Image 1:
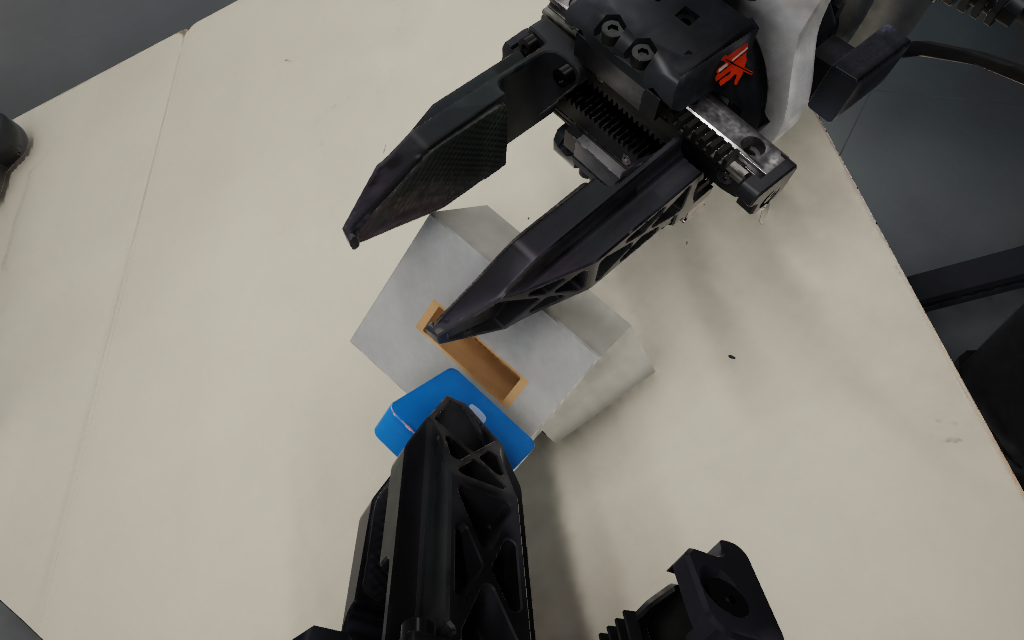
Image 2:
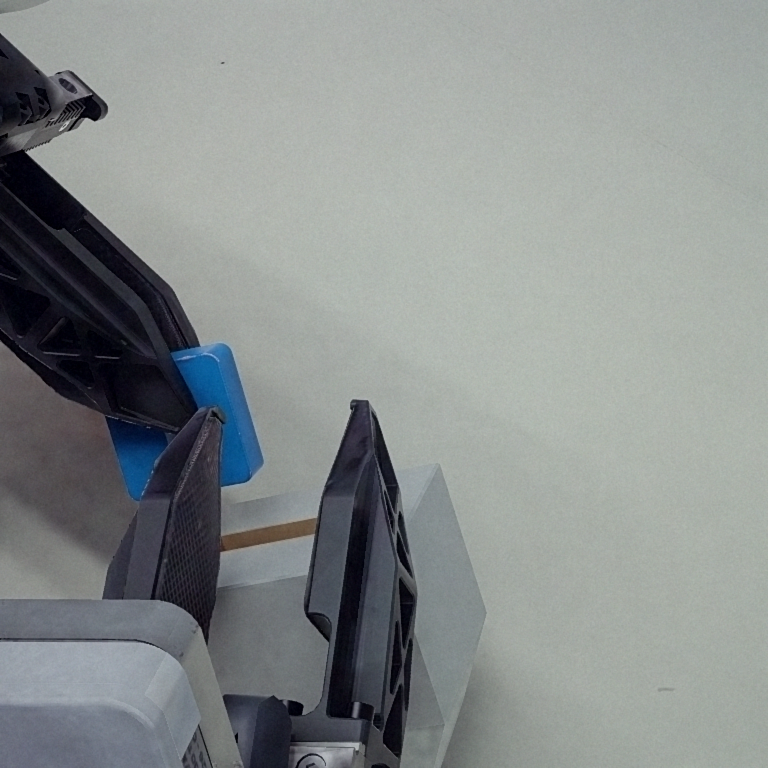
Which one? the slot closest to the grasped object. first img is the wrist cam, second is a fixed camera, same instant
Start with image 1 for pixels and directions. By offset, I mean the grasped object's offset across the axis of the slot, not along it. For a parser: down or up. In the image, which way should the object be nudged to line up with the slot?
up
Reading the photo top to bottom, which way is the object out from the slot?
Toward the bottom
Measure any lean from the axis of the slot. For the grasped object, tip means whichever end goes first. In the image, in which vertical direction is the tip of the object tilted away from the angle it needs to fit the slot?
Up
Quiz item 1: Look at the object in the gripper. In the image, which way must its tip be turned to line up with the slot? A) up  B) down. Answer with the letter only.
B
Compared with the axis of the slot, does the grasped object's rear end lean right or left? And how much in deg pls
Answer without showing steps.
left, 4 degrees
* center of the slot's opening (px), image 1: (470, 353)
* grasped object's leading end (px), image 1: (486, 414)
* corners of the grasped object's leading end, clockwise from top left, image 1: (453, 365), (537, 443), (519, 464), (438, 387)
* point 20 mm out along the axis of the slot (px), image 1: (439, 372)
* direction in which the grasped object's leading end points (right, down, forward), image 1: [0.42, -0.24, 0.87]
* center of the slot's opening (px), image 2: (276, 533)
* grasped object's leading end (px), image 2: (199, 486)
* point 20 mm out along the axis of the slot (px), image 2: (250, 456)
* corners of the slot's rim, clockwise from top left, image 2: (220, 536), (347, 511), (336, 529), (207, 554)
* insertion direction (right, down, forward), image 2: [0.29, 0.92, 0.28]
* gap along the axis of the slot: 0.0140 m
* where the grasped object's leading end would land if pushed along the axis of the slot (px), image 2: (218, 539)
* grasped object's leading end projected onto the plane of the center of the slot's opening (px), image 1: (505, 398)
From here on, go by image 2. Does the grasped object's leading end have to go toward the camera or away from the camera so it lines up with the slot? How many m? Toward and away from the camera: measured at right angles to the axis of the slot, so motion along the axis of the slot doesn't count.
toward, 0.0104 m
